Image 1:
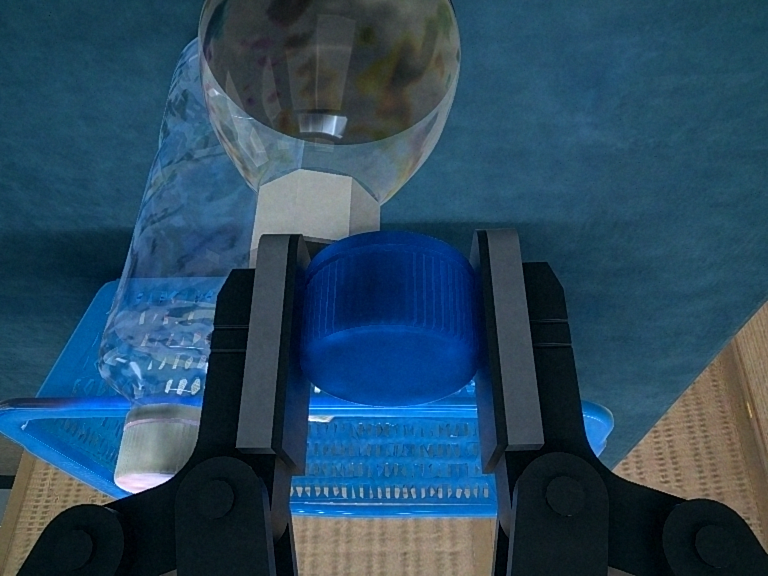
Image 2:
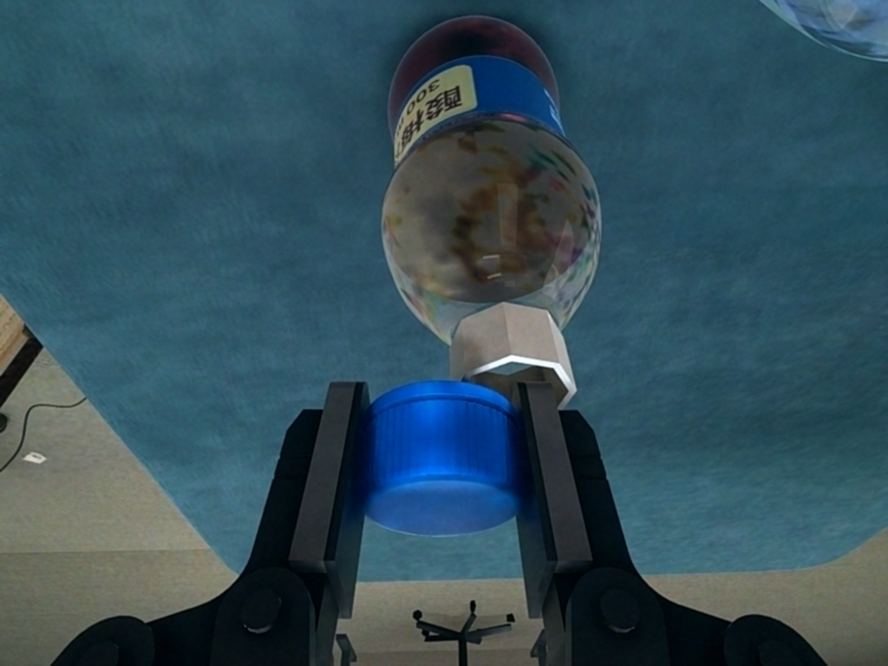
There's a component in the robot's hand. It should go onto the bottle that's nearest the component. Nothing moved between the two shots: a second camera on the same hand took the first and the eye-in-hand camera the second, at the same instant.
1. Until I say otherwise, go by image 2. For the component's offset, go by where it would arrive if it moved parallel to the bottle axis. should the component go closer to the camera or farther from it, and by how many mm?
closer to the camera, 1.3 mm
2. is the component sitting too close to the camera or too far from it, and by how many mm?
too far from the camera, 1.3 mm
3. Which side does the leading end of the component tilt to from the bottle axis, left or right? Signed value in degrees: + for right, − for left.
+1
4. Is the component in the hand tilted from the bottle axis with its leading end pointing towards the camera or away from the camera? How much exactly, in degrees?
Towards, 4°
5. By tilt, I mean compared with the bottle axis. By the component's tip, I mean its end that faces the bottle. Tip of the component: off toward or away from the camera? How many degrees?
Toward, 4°
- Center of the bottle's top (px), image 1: (312, 272)
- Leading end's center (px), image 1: (390, 283)
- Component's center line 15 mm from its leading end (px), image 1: (389, 357)
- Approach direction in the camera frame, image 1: [0.02, -0.86, 0.51]
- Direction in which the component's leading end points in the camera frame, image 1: [0.01, -0.82, 0.57]
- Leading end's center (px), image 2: (440, 422)
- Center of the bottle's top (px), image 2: (513, 396)
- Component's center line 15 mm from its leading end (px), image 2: (441, 495)
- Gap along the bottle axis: 4.2 mm
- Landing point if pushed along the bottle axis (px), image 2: (440, 405)
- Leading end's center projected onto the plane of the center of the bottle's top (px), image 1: (390, 264)
